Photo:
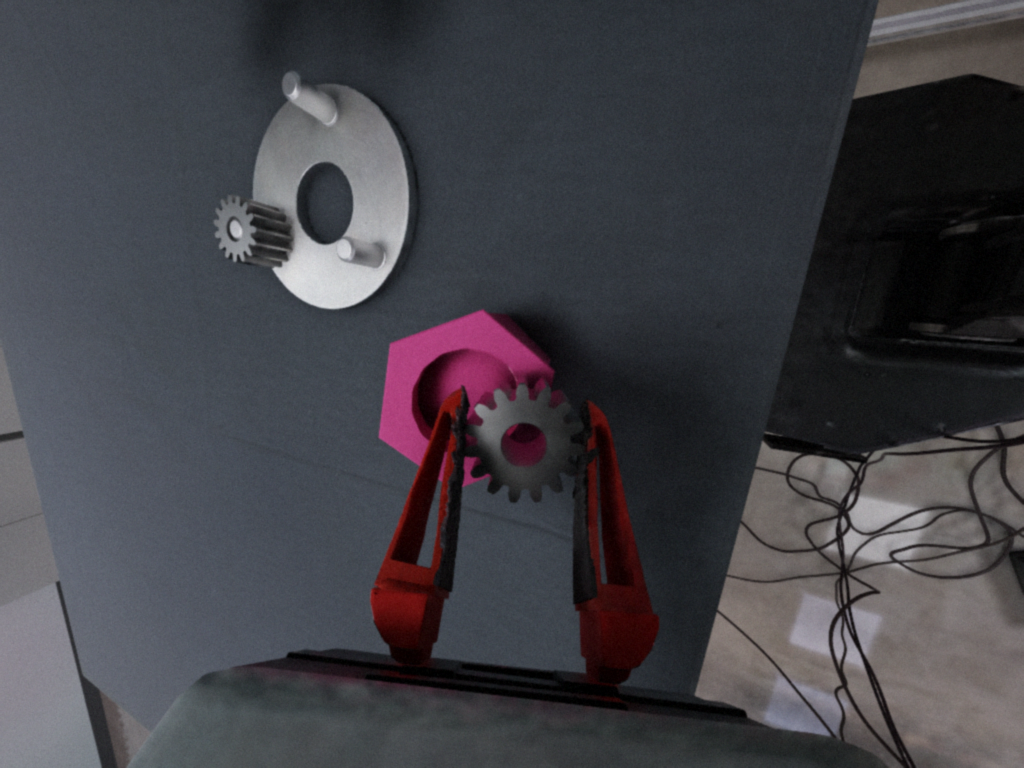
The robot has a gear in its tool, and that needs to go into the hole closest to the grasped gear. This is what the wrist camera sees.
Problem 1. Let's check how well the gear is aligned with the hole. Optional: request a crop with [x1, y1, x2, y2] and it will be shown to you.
[340, 250, 660, 570]
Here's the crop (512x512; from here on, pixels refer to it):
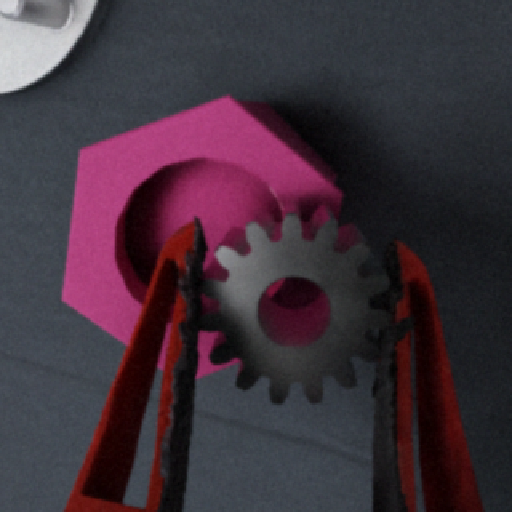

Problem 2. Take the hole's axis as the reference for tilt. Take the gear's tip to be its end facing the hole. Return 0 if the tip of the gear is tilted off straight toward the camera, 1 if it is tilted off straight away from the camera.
1

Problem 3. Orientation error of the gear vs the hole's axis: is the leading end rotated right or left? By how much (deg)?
8° right

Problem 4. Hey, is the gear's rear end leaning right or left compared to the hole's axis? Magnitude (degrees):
8° left

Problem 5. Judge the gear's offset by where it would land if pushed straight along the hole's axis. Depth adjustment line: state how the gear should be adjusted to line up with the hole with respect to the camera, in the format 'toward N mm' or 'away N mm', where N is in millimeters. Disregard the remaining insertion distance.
toward 13 mm

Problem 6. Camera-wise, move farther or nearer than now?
Nearer

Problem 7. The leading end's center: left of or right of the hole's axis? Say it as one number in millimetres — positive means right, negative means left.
20

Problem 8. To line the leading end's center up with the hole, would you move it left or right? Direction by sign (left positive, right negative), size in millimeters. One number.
20

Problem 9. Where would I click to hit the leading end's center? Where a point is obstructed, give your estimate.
(293, 280)

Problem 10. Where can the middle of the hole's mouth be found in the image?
(205, 246)

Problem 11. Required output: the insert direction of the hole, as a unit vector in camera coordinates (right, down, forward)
[-0.12, -0.17, 0.98]

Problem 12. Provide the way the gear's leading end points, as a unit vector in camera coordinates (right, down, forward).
[0.03, -0.14, 0.99]

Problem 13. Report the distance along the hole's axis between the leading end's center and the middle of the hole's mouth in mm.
Can't tell exactly from nearly end-on: probably 0 to 14 mm. A side view would help.

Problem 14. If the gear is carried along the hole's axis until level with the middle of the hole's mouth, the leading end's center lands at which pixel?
(289, 272)

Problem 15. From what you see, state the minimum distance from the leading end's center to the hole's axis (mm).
24
